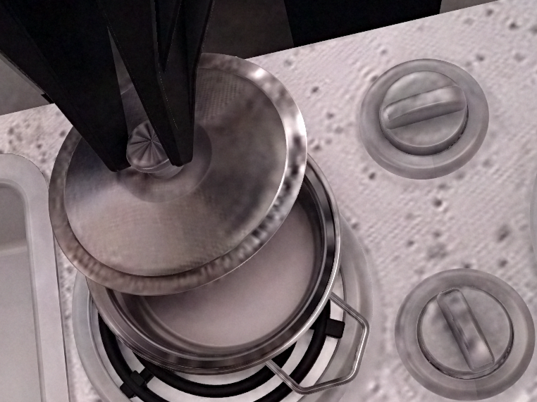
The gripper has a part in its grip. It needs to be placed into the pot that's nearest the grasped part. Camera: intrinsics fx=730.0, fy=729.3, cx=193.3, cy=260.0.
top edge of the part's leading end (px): (183, 55)
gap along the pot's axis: 34.9 mm
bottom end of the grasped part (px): (170, 167)
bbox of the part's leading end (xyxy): [49, 54, 307, 295]
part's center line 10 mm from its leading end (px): (160, 151)
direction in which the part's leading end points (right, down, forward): [0.34, 0.39, 0.86]
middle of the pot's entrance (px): (206, 240)

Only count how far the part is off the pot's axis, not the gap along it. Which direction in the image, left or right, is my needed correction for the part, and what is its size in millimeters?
Right, 4.8 mm

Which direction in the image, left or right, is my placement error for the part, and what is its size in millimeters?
Left, 4.8 mm

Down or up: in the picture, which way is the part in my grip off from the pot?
up

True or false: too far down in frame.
False
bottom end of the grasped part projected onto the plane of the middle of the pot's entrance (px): (194, 192)
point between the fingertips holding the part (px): (152, 166)

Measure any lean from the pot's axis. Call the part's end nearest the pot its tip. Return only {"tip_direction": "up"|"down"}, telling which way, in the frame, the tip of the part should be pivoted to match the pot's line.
{"tip_direction": "up"}

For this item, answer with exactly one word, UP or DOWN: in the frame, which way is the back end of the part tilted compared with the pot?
UP

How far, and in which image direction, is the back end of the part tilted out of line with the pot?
7° to the left

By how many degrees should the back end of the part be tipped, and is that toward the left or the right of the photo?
7°, toward the right.
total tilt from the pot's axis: 16 degrees
